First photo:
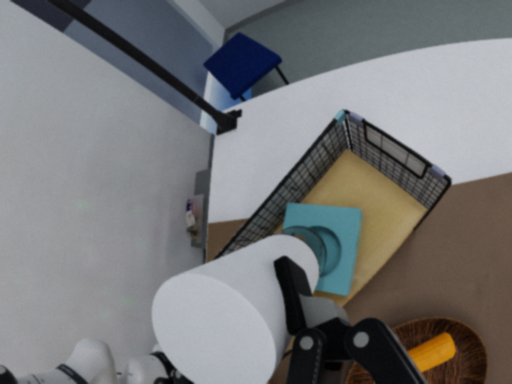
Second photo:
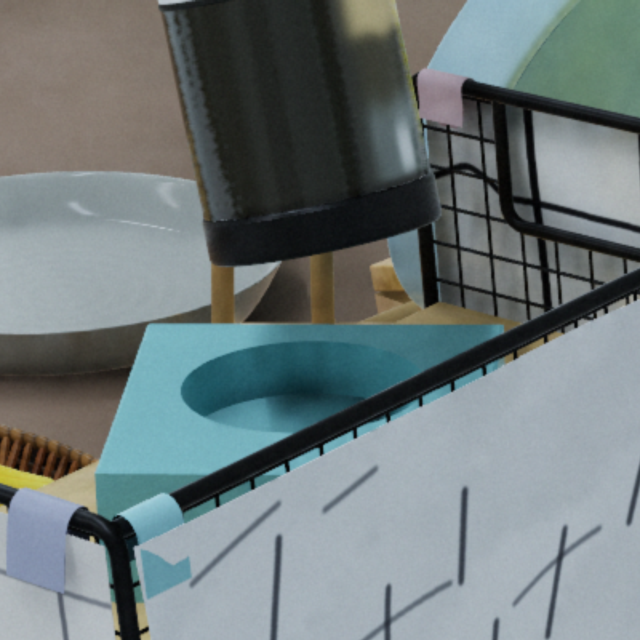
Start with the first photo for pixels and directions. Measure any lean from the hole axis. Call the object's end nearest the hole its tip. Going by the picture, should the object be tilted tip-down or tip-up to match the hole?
tip-down
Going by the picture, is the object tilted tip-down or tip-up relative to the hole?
tip-up
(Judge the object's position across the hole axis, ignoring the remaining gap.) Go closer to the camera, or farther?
Closer.
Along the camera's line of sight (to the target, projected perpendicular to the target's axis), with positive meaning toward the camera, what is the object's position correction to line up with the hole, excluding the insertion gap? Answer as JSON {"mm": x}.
{"mm": 6.9}
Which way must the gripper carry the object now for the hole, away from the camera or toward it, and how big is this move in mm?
Toward the camera, 6.9 mm.
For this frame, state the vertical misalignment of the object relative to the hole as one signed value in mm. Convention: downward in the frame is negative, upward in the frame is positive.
-5.6 mm
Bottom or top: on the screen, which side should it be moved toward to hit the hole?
top
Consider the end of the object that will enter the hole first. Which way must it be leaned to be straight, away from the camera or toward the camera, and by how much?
Toward the camera, 11°
